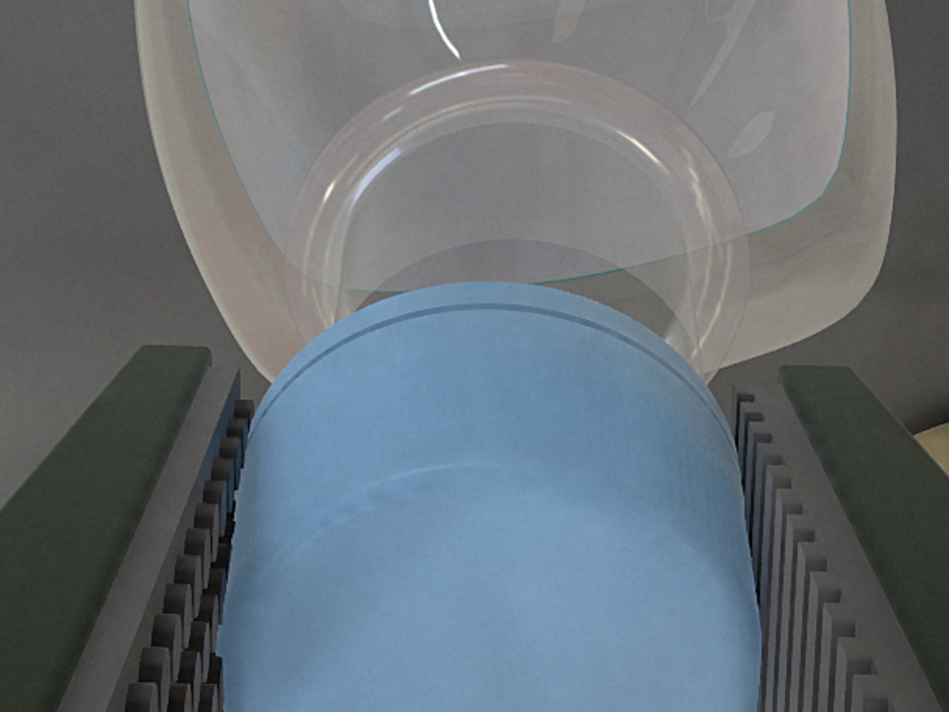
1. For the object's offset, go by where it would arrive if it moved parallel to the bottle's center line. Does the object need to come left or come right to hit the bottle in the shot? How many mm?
Right, 2 mm
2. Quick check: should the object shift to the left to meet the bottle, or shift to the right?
It should shift to the right.
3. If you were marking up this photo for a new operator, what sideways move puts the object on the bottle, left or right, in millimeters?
Right, 2 mm
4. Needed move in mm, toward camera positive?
2 mm
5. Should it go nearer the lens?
Yes
